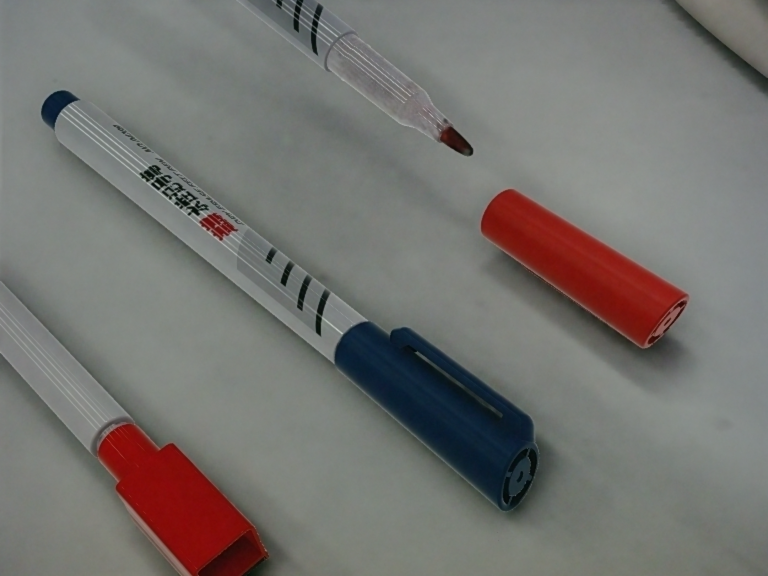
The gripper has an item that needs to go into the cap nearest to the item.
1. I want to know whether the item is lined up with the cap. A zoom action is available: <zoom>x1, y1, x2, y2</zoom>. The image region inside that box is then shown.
<zoom>320, 10, 570, 260</zoom>
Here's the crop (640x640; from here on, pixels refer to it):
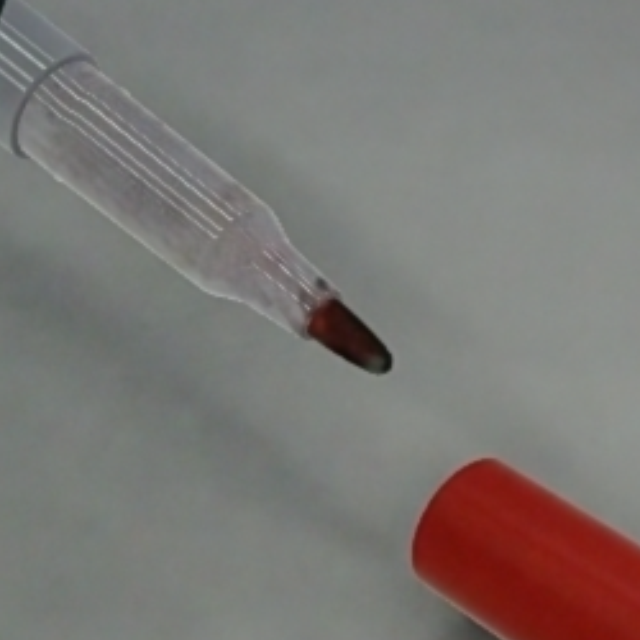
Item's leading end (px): (389, 369)
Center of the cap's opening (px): (459, 520)
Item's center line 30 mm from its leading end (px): (111, 151)
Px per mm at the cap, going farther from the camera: 6.9
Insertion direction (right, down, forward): [0.67, 0.50, -0.55]
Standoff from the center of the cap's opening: 9.3 mm
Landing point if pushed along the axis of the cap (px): (478, 424)
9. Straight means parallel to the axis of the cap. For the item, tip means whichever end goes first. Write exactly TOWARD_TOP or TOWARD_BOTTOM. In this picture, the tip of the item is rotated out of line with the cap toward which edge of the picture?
TOWARD_BOTTOM
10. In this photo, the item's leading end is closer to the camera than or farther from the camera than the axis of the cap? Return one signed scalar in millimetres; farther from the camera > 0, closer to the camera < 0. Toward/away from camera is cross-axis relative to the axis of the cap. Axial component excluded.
-5.1
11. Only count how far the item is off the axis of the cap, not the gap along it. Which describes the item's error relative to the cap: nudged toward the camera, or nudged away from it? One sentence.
It's nudged toward the camera.
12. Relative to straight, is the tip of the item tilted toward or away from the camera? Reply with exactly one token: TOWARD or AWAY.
AWAY
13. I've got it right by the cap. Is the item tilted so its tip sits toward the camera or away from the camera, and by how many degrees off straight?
Tip away from the camera, 11°
